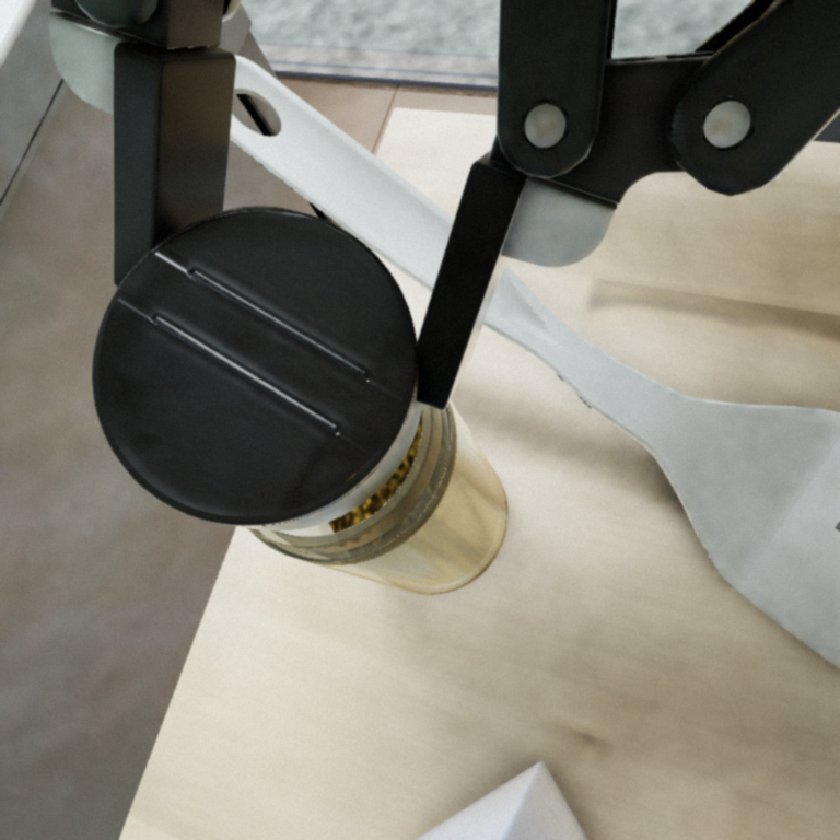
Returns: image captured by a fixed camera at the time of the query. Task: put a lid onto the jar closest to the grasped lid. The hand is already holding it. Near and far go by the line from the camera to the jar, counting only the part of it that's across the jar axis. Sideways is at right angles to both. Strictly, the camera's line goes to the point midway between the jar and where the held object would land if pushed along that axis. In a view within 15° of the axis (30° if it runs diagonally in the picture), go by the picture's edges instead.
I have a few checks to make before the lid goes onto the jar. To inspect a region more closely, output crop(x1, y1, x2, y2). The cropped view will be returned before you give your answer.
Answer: crop(20, 200, 520, 700)
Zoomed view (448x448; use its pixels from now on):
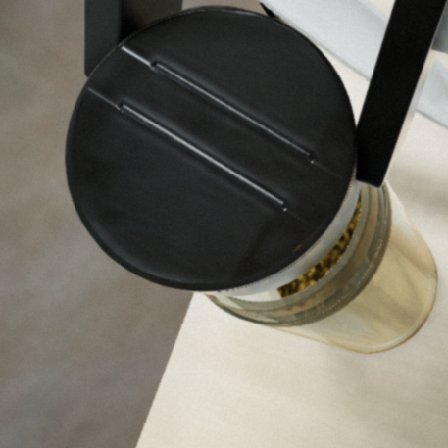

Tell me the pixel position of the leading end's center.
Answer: [236, 169]

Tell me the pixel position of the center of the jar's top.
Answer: [265, 202]

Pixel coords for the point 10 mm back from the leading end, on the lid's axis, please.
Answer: [223, 156]

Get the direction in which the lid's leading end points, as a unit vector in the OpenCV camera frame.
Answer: [0.03, 0.18, 0.98]

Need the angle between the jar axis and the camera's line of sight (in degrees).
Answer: 29.1

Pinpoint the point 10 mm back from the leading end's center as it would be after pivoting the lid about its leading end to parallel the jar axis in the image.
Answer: [212, 150]

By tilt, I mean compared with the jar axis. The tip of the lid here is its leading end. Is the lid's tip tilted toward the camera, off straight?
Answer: No.

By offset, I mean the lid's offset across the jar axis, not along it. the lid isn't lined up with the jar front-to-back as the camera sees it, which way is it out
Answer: back, away from the camera

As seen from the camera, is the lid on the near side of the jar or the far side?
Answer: far

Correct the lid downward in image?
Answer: Yes

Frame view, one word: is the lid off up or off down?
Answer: up
